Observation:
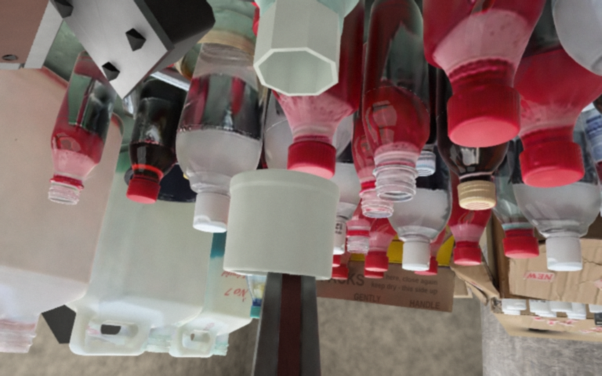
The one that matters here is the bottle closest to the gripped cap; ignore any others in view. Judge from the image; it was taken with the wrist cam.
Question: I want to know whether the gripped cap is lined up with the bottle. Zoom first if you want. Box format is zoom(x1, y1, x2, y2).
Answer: zoom(100, 50, 420, 370)
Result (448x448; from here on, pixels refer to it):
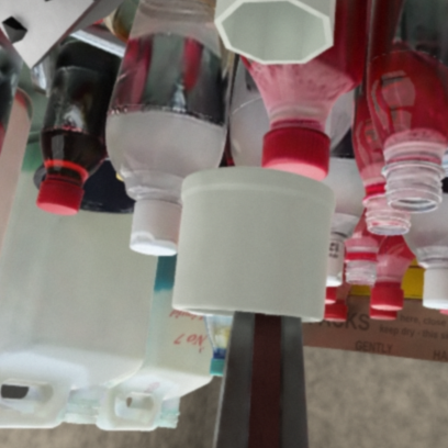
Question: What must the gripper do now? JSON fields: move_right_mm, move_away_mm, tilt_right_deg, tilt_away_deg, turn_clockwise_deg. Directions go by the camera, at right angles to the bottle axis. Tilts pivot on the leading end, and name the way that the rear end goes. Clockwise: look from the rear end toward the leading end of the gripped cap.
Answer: {"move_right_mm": -0.1, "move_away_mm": -6.3, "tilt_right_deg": 0, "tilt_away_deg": -4, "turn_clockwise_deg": 0}
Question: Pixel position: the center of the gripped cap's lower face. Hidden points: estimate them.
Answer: (259, 186)
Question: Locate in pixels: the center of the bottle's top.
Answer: (274, 33)
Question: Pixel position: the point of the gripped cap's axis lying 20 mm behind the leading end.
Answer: (250, 284)
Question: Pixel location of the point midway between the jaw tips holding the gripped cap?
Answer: (261, 335)
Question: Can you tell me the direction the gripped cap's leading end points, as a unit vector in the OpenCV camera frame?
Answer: [0.08, -0.96, 0.26]
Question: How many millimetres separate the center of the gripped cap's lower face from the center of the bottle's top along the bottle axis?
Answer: 32.3 mm
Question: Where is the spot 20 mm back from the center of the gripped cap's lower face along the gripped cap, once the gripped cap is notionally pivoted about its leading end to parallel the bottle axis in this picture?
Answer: (250, 283)
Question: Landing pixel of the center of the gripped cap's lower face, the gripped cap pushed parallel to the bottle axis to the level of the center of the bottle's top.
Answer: (273, 49)
